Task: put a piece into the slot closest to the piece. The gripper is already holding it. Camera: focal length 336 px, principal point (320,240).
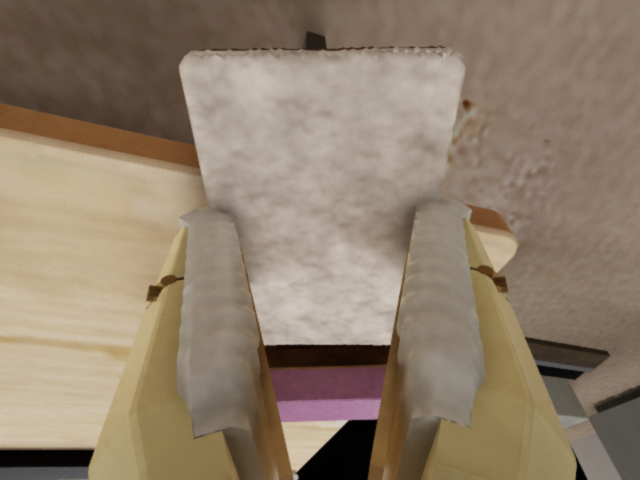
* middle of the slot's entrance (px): (311,348)
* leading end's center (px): (325,335)
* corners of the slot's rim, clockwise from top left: (228,333), (394,328), (402,364), (222,369)
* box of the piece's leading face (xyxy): [241, 322, 409, 349]
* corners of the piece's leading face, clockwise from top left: (247,324), (403,322), (409,347), (241,349)
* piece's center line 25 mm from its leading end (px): (324,290)
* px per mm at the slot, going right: 2.3
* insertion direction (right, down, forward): [0.02, 0.71, 0.71]
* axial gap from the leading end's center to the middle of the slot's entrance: 4.7 mm
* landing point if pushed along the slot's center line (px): (325,341)

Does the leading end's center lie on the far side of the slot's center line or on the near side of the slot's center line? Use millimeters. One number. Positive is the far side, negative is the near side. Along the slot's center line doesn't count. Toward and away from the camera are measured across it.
2.9

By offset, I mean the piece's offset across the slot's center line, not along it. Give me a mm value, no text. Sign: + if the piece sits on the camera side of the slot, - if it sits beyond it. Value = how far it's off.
-2.9

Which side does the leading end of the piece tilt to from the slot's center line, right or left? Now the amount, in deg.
left, 1°

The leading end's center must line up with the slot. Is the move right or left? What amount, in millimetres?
left, 5.9 mm

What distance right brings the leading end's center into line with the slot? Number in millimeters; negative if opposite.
-5.9

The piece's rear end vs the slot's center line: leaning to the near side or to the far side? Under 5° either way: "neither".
far side

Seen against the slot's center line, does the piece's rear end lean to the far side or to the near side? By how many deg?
far side, 12°

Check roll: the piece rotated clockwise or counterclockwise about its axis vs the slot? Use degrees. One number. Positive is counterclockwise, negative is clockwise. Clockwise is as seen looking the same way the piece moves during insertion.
-1
